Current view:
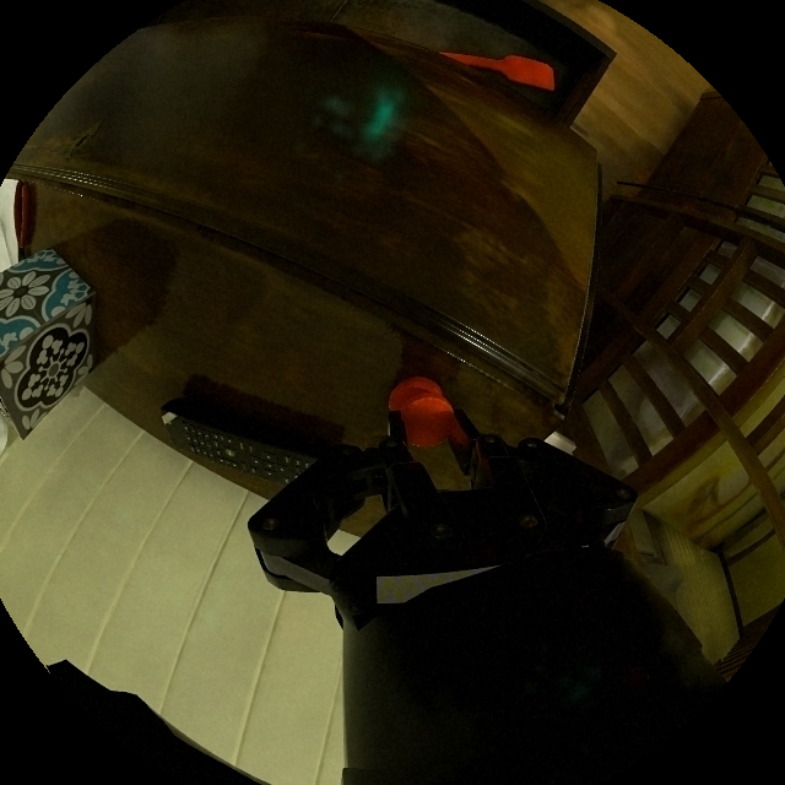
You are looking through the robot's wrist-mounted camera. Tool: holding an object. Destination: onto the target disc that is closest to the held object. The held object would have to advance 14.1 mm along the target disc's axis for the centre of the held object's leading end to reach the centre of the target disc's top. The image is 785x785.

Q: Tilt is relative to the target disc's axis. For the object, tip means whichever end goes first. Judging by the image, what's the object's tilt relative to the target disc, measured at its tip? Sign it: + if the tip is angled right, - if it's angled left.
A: -10°
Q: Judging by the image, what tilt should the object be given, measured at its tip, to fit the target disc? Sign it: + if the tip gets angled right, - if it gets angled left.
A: 10°
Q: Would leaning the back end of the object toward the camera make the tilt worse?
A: Yes
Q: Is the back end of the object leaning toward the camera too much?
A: Yes
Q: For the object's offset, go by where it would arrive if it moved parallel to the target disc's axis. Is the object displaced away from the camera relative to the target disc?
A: No
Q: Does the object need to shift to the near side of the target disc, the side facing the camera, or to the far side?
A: far
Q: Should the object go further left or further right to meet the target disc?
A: left
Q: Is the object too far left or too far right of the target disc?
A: right
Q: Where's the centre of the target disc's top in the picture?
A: x=414, y=408
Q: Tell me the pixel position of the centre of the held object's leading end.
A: x=425, y=417
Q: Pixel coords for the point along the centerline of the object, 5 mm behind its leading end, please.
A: x=426, y=421
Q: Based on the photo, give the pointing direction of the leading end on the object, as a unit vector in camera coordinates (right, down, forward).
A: [-0.05, -0.43, 0.90]
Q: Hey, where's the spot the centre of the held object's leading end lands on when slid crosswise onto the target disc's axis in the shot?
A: x=412, y=423
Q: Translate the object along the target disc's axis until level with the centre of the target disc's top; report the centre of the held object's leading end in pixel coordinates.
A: x=426, y=402
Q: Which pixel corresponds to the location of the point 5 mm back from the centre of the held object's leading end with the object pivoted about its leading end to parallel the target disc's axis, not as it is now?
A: x=425, y=423
